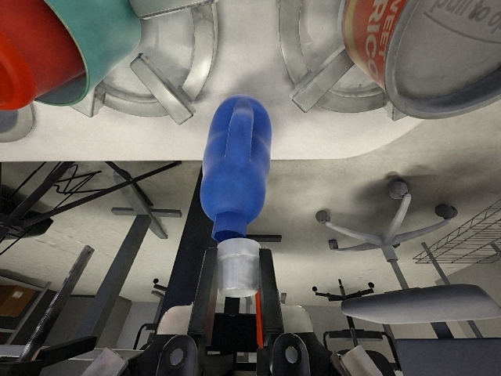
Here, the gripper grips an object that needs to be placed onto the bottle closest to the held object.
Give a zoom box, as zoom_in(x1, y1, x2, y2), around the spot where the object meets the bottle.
zoom_in(180, 210, 280, 310)
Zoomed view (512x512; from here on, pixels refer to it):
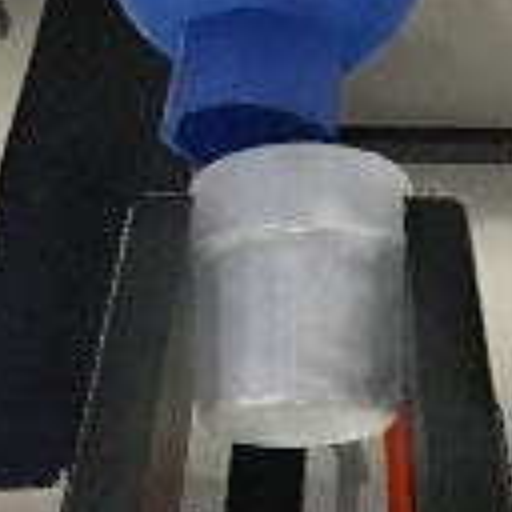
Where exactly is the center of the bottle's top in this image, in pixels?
(248, 140)
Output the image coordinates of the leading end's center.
(301, 190)
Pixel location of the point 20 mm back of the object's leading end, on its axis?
(298, 386)
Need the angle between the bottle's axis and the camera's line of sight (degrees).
64°
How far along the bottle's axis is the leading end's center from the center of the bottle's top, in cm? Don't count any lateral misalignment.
0.3 cm
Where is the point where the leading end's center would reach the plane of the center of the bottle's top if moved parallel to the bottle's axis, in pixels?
(303, 162)
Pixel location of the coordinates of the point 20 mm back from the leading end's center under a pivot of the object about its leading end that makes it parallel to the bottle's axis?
(287, 386)
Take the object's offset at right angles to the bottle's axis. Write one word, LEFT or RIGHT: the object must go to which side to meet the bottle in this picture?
LEFT
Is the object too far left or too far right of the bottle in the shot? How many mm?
Right, 6 mm
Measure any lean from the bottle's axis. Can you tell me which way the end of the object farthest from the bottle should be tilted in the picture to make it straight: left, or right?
Left
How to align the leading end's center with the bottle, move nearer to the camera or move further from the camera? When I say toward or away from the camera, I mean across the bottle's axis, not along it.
nearer
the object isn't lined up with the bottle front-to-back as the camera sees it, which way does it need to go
forward, toward the camera
